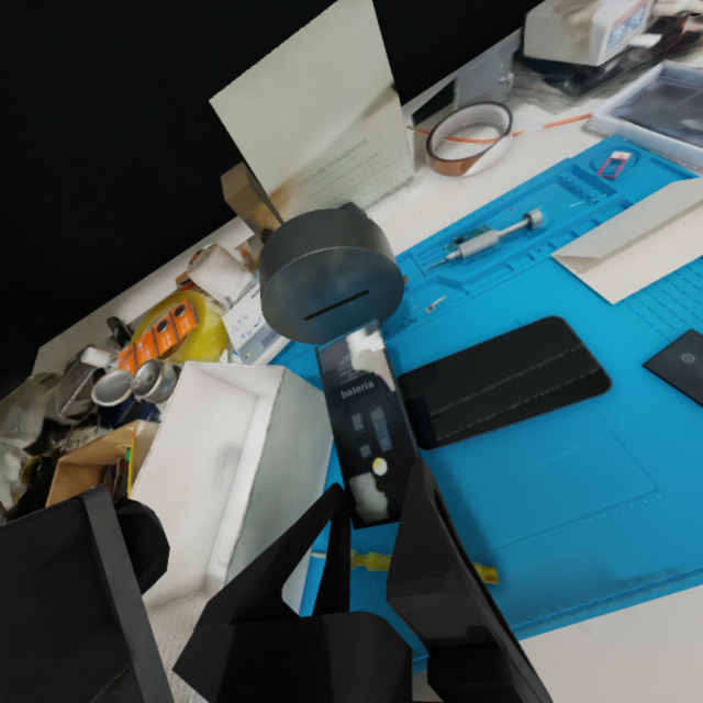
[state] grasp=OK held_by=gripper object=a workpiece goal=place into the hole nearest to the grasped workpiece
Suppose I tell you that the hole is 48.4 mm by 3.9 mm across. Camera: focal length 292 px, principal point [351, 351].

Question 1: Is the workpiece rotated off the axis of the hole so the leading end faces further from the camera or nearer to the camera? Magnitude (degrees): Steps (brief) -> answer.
If it were straight, the workpiece would be seen about 56° from end-on
It's seen about 65° from end-on
Its back end leans 65 - 56 = 9° further from the camera, so its leading end points nearer to the camera
=> Nearer, 9°
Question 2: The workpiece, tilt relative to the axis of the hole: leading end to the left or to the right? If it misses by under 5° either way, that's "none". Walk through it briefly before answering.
Leading end at [344, 333]
50 mm back along its center line: [364, 409]
If it were straight, that would be at [361, 406]
The difference has a component of 2.2 px to the right
At about 1.75 px/mm, that's 2.2 / 1.75 = 1.3 mm
Its back end leans asin(1.3 / 50) = 1° that way, so its leading end points to the left
=> none
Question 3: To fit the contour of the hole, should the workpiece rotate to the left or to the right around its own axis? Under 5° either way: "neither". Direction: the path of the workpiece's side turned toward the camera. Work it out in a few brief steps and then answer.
Across its leading end, its midline runs from [316, 347] to [375, 318]
Matched to the hole, that would run from [313, 346] to [377, 320]
So it's rolled about 9° to the left
=> Right
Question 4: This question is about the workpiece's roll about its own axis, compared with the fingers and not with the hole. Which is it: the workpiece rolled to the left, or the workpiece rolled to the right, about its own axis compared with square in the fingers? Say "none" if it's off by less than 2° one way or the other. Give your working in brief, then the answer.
Across its leading end, its midline runs from [316, 347] to [375, 318]
Square in the fingers, that would run from [315, 347] to [375, 318]
So it's rolled about 0°
=> none
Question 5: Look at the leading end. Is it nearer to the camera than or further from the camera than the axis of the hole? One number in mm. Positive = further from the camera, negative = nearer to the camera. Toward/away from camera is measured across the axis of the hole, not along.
4.7
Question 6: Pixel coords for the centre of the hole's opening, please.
[335, 305]
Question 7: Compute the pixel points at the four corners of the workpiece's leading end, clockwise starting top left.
[314, 346], [374, 317], [376, 319], [317, 347]
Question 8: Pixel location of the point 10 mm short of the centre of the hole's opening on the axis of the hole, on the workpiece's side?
[338, 317]
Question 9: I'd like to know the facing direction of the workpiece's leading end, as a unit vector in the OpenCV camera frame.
[-0.24, -0.90, 0.37]
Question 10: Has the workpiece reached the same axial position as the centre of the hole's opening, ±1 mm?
No
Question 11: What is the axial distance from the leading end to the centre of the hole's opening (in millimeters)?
20.1 mm
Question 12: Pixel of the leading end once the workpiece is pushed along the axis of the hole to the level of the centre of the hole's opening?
[338, 309]
